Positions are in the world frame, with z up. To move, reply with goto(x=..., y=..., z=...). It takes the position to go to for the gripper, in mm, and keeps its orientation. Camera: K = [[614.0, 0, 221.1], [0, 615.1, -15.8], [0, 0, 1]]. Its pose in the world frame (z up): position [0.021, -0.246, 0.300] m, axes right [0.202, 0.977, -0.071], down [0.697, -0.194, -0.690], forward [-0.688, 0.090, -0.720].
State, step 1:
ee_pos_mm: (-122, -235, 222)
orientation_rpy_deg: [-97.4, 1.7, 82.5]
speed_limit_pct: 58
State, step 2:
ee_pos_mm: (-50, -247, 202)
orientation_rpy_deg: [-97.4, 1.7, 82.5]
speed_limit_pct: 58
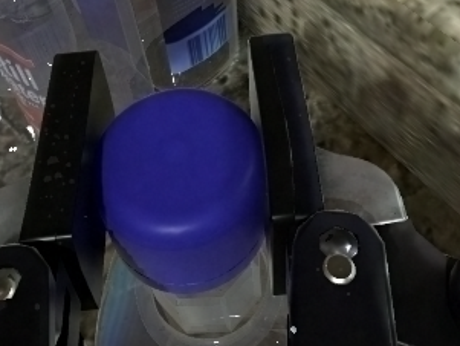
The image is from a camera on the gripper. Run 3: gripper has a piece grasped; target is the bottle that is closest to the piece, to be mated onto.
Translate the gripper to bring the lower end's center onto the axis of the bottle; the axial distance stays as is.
goto(x=-48, y=-246, z=202)
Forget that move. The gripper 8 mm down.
goto(x=-50, y=-247, z=194)
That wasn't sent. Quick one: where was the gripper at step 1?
(-122, -235, 222)
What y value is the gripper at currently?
-247 mm
